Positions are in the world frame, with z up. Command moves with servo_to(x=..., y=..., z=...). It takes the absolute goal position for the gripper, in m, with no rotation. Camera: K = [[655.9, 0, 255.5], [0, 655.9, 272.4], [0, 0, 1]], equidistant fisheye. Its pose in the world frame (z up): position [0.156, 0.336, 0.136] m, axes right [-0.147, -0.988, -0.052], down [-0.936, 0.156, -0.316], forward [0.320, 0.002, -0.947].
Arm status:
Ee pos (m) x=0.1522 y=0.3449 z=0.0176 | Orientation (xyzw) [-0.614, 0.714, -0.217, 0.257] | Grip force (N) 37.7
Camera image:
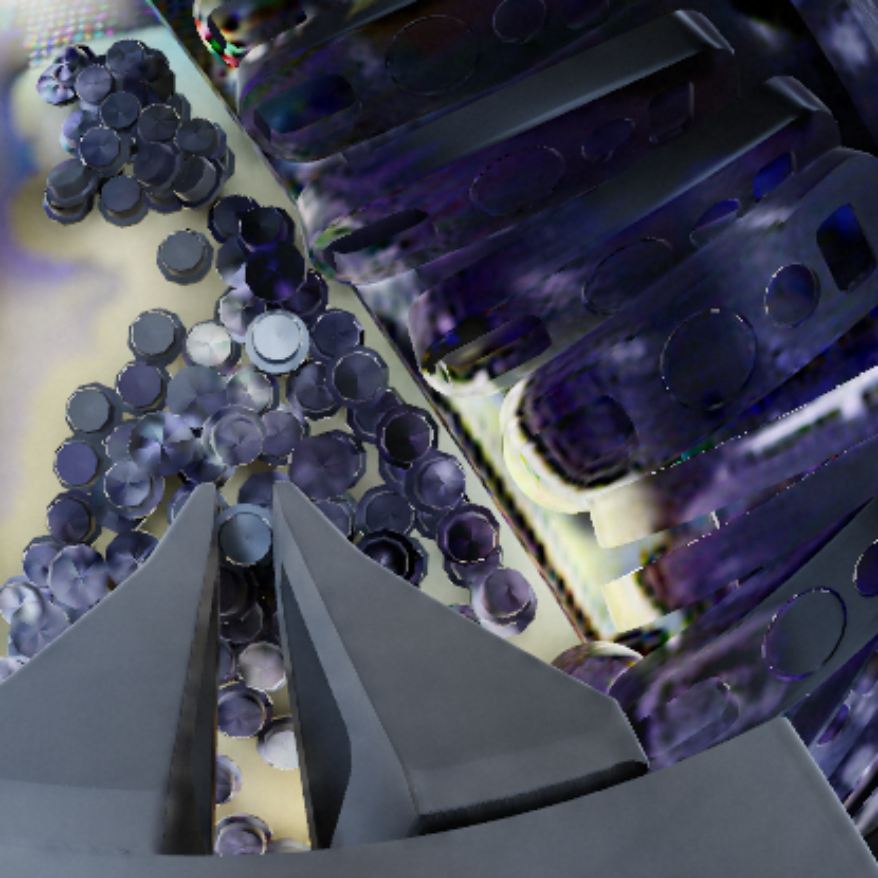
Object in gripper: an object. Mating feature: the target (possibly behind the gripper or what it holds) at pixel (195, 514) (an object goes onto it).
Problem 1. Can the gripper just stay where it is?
servo_to(x=0.1522, y=0.3449, z=0.0176)

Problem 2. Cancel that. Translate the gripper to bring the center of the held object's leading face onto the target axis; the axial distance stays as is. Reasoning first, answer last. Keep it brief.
Now at x=0.1522 y=0.3449 z=0.0176
Move by x=0.0054 y=0.0094 z=0.0000
x: 0.1522 + 0.0054 = 0.1576
y: 0.3449 + 0.0094 = 0.3543
z: 0.0176 + 0.0000 = 0.0176
Answer: servo_to(x=0.1576, y=0.3543, z=0.0176)
